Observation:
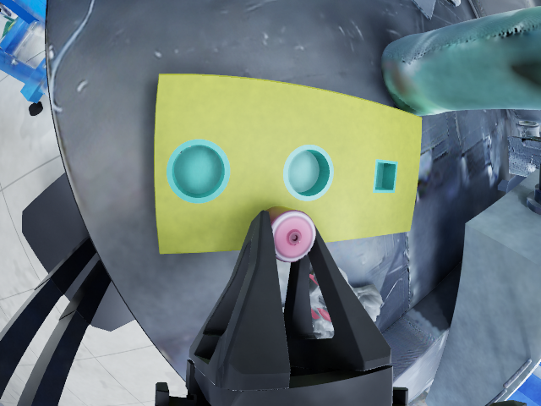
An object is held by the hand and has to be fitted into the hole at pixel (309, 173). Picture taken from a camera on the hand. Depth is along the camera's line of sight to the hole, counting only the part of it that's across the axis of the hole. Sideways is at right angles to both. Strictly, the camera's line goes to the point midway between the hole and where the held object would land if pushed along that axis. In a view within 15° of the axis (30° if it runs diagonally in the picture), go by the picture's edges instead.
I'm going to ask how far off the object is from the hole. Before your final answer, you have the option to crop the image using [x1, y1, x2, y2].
[130, 110, 370, 350]
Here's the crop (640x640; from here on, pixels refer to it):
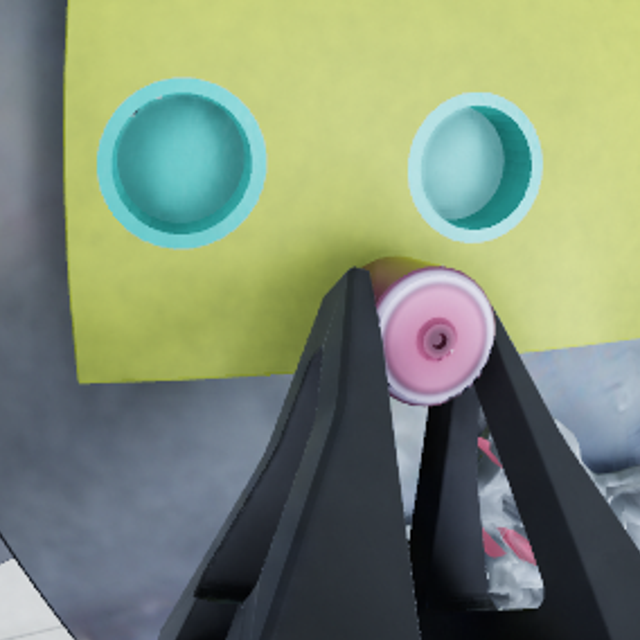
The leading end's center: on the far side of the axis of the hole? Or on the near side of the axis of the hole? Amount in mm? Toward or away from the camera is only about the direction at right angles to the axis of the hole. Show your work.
Leading end at (394, 318), hole at (478, 168)
Gap along the axis ≈ 4.7 mm
Pushed straight in, it lands at (386, 311)
Its miss has a component of 17.4 px to the near side
Scale that way ≈ 4.29 px/mm
Offset = 17.4 / 4.29 = 4.1 mm
=> 4.1 mm to the near side
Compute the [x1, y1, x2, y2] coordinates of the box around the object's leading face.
[333, 256, 450, 378]
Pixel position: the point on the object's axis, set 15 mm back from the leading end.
(424, 333)
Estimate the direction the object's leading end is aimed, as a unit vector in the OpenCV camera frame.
[-0.34, -0.09, 0.93]
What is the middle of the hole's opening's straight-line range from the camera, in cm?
13.6 cm
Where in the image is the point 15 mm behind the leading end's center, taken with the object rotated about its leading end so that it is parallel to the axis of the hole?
(421, 344)
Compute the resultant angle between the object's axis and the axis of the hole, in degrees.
8
